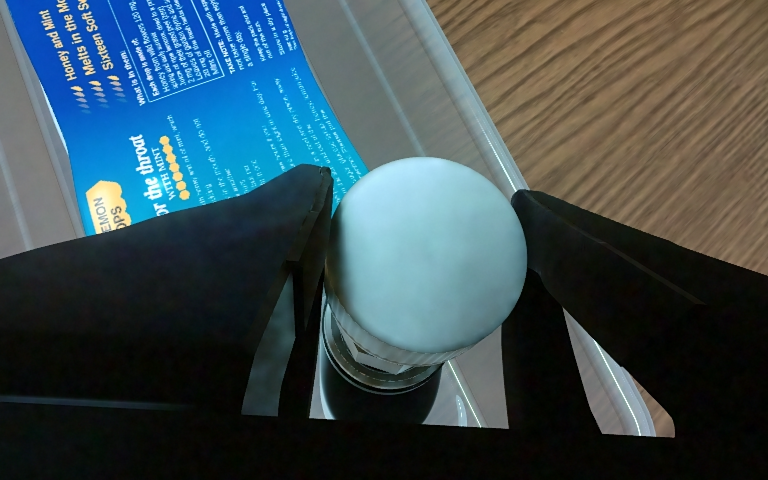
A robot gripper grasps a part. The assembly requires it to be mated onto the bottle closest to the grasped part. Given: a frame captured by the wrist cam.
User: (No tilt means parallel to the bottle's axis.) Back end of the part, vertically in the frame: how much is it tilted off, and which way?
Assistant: 3.1°, down

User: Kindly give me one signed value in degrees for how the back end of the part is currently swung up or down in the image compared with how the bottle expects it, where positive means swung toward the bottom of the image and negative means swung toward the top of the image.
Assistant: +3.1°

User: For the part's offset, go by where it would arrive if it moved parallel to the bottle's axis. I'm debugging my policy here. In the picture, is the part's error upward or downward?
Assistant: Downward

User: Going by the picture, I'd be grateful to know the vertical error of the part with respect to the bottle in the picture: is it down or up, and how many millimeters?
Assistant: Down, 1.6 mm
